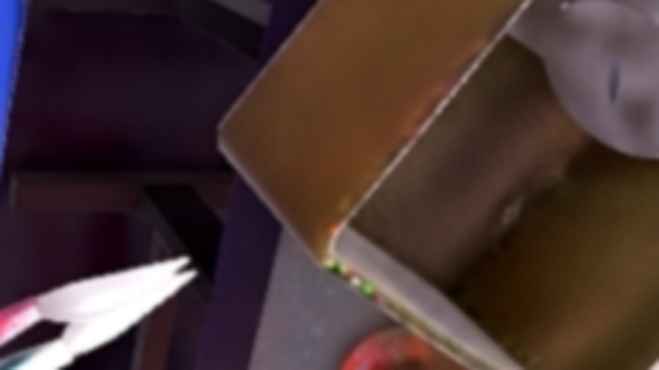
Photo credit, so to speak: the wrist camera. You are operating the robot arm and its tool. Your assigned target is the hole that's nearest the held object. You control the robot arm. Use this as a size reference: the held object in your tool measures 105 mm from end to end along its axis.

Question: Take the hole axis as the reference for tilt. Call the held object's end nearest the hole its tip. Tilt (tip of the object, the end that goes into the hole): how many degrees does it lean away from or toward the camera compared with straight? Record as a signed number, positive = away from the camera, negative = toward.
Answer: -10°

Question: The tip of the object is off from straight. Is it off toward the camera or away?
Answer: toward

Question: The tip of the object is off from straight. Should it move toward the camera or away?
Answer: away

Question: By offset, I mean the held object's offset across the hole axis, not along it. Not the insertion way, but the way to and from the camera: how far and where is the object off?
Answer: 2 mm too far from the camera

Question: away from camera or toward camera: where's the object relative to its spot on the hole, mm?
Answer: away from camera, 2 mm

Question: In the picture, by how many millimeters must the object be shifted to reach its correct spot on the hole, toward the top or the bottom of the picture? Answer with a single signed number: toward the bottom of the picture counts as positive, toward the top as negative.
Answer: +3 mm
